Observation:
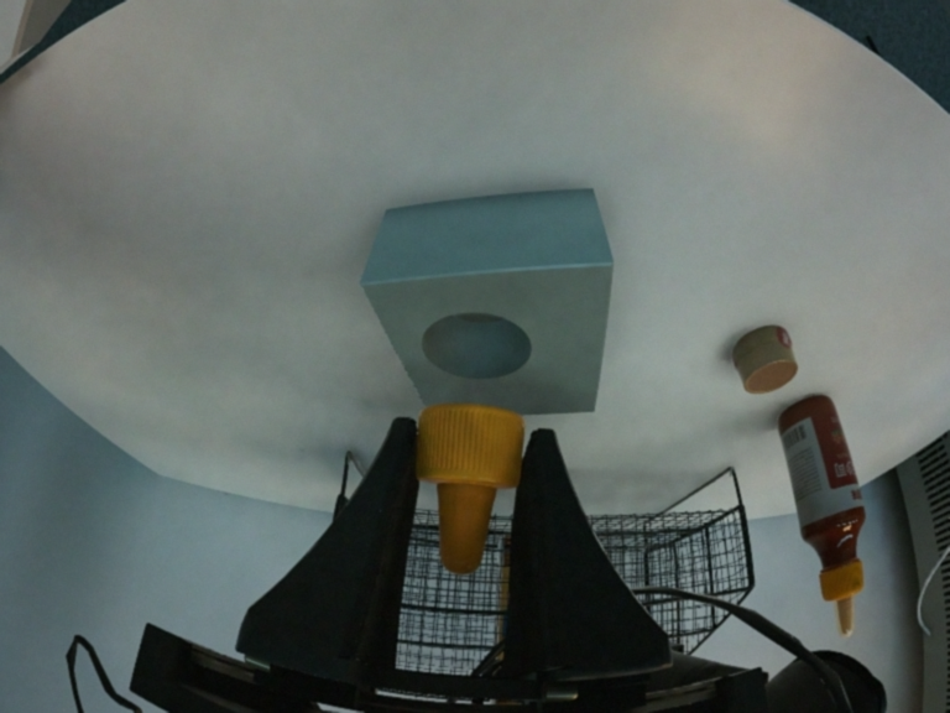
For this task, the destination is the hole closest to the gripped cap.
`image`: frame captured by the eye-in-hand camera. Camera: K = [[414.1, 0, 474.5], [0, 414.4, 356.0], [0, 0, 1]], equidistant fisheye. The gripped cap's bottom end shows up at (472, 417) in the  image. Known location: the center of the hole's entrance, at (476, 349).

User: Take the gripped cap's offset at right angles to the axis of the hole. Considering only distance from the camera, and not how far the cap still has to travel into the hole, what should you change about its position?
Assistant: Move it farther from the camera

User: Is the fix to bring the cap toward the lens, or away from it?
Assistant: Away from the lens, 3.5 mm.

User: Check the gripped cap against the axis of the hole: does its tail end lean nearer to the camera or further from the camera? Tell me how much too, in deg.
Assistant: Further, 13°

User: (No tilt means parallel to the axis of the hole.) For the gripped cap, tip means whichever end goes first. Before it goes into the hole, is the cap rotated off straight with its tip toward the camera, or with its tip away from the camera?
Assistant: It's rotated with its tip toward the camera.

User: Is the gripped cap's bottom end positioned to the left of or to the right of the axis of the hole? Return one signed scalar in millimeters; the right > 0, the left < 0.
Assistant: 0.2
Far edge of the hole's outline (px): (474, 378)
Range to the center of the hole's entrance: 14.1 cm
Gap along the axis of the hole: 27.7 mm
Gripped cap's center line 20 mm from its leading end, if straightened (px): (467, 481)
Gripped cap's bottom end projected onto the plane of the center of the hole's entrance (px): (477, 343)
